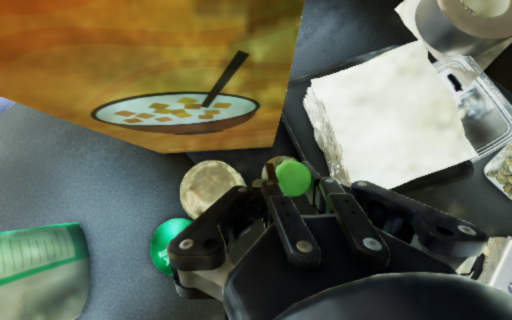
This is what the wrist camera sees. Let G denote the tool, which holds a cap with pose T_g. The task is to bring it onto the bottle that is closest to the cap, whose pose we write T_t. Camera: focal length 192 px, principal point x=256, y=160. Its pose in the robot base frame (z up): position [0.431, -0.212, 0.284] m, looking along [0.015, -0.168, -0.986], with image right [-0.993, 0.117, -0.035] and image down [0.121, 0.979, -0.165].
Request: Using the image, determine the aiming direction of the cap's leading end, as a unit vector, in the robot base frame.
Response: [0.03, -0.21, -0.98]

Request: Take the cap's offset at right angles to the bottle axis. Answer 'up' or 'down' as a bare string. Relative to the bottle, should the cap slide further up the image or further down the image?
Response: up
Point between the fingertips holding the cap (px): x=286, y=171
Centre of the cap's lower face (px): x=289, y=176
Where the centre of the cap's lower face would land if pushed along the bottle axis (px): x=289, y=177
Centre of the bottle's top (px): x=289, y=169
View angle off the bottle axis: 10.4 degrees
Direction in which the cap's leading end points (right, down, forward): [-0.02, -0.04, 1.00]
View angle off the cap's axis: 13.4 degrees

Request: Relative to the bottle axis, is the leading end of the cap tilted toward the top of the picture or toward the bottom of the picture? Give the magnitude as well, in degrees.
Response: Up, 11.7 degrees

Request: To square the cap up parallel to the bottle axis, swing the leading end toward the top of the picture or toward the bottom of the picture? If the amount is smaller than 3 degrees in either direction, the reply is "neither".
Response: Down

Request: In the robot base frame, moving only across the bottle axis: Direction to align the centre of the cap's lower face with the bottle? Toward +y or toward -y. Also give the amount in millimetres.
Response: -y, 6.6 mm
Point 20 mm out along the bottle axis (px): x=293, y=165

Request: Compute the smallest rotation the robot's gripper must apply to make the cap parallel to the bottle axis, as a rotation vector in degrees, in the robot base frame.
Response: [12, 2, 0]
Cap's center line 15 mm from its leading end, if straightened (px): x=292, y=175
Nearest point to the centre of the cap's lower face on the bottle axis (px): x=290, y=168
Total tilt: 12.1 degrees
